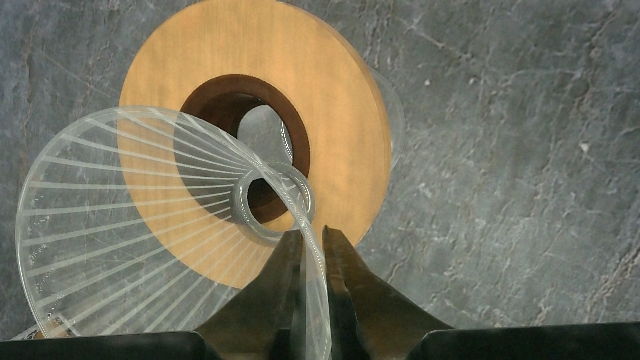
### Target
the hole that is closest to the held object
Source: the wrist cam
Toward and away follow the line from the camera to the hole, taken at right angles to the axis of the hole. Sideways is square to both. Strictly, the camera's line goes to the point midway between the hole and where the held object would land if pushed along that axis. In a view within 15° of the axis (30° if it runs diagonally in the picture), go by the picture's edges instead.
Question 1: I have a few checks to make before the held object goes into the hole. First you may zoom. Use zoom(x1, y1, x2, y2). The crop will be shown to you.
zoom(120, 20, 460, 360)
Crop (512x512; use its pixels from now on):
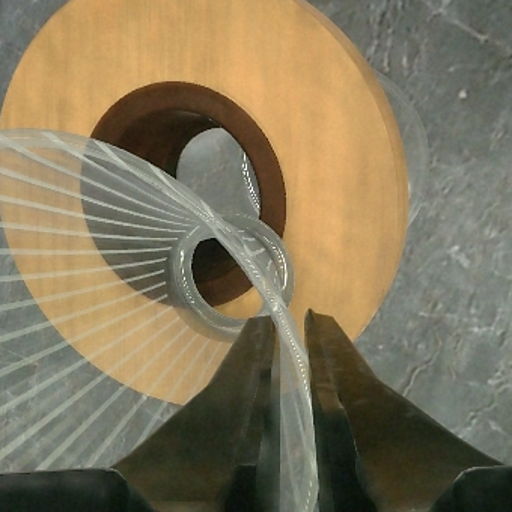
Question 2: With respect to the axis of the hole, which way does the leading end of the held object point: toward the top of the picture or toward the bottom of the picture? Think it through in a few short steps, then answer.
Leading end at (236, 272)
50 mm back along its center line: (141, 342)
If it were straight, that would be at (136, 333)
The difference has a component of 10.1 px toward the bottom of the picture
At about 4.8 px/mm, that's 10.1 / 4.8 = 2.1 mm
Its rear end leans asin(2.1 / 50) = 2° that way, so its leading end points toward the top of the picture
Answer: Up
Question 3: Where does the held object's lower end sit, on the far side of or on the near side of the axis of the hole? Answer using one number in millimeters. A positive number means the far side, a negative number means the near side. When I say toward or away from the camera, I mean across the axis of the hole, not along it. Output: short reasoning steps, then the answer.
Leading end at (236, 272), hole at (178, 198)
Gap along the axis ≈ 1.3 mm
Pushed straight in, it lands at (238, 271)
Its miss has a component of 22.0 px to the near side
Scale that way ≈ 3.29 px/mm
Offset = 22.0 / 3.29 = 6.7 mm
Answer: -6.7
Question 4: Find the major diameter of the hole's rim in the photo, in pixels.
175
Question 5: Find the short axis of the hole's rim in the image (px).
151
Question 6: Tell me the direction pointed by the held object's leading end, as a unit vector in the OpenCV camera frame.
[0.32, -0.26, 0.91]
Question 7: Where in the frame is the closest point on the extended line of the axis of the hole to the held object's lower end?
(176, 199)
